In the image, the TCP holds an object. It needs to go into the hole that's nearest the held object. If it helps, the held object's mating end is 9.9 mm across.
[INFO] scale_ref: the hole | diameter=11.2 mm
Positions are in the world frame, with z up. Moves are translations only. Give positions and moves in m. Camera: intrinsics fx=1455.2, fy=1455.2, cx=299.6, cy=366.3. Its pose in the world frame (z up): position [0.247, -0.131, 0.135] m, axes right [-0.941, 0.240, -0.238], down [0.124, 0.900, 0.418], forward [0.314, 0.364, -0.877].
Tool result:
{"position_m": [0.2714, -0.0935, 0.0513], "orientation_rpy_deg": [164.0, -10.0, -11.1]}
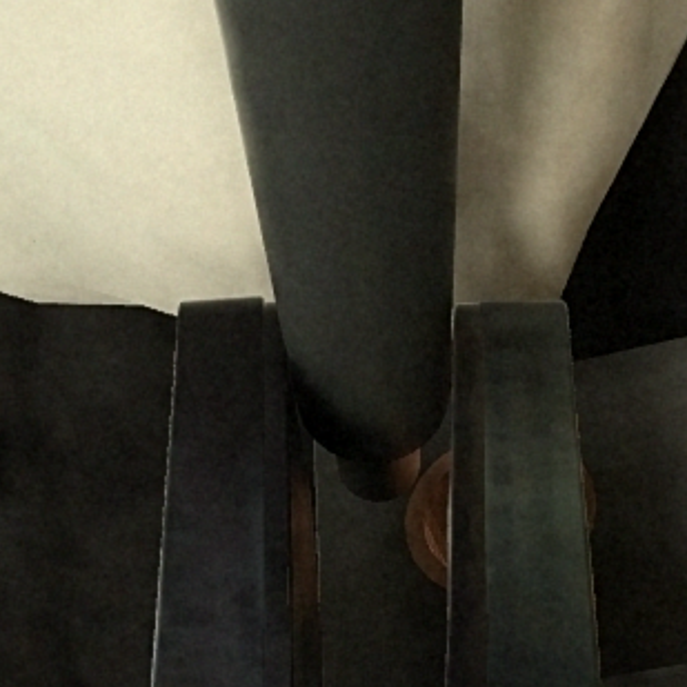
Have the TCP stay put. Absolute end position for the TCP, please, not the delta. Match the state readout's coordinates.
[0.2714, -0.0935, 0.0513]
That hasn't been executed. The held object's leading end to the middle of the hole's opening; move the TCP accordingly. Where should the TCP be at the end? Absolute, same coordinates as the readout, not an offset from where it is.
[0.2633, -0.0888, 0.0517]
